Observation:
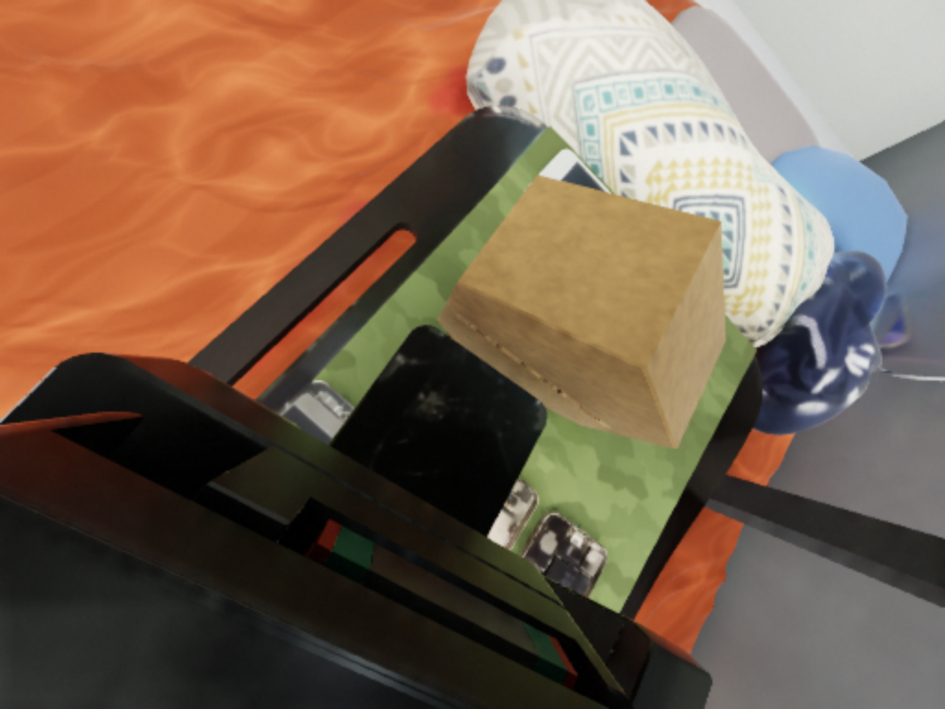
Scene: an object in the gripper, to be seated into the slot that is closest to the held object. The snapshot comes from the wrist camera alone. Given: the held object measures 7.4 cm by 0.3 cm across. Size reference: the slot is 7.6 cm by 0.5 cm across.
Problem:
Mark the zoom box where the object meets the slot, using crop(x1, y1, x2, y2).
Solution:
crop(370, 180, 690, 500)
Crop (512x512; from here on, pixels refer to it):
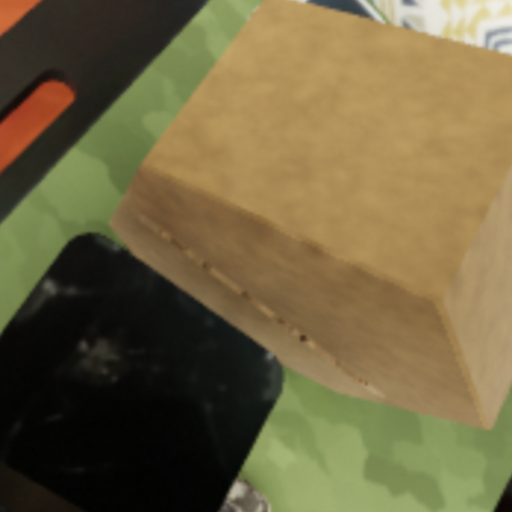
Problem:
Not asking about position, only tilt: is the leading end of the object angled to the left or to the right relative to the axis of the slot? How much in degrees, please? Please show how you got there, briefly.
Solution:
Leading end at (192, 297)
50 mm back along its center line: (92, 459)
If it were straight, that would be at (88, 455)
The difference has a component of 5.9 px to the right
At about 3.9 px/mm, that's 5.9 / 3.9 = 1.5 mm
Its back end leans asin(1.5 / 50) = 2° that way, so its leading end points to the left
=> 2° left
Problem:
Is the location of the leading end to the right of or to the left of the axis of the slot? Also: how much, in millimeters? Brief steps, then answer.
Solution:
Leading end at (192, 297), slot at (266, 311)
Gap along the axis ≈ 8.5 mm
Pushed straight in, it lands at (208, 273)
Its miss has a component of 69.2 px to the left
Scale that way ≈ 3.55 px/mm
Offset = 69.2 / 3.55 = 19.5 mm
=> 19.5 mm left
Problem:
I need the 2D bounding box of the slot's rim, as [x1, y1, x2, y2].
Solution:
[157, 229, 370, 385]
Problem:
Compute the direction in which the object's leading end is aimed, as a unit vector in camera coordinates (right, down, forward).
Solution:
[0.53, -0.81, 0.25]
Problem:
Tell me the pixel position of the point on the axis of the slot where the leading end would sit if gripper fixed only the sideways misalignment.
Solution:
(251, 336)
